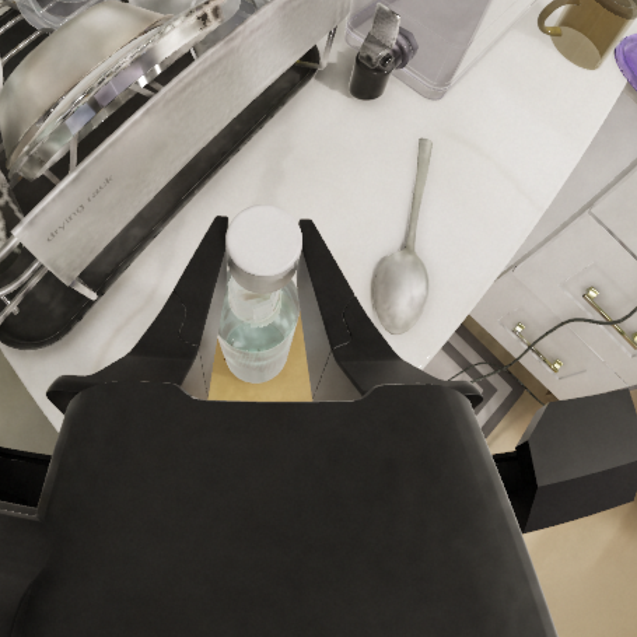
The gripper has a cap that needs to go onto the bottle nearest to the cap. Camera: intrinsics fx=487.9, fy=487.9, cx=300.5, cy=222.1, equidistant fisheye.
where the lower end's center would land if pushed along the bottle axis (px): (262, 270)
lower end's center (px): (262, 260)
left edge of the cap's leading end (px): (227, 259)
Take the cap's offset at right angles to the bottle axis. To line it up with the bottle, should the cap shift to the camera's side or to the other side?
the camera's side
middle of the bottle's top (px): (253, 284)
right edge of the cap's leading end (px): (297, 260)
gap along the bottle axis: 10.4 mm
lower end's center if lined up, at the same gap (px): (253, 274)
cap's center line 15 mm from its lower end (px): (263, 245)
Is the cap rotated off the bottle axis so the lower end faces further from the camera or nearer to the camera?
further
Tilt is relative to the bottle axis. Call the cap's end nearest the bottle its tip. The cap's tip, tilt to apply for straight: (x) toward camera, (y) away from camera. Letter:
x
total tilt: 4°
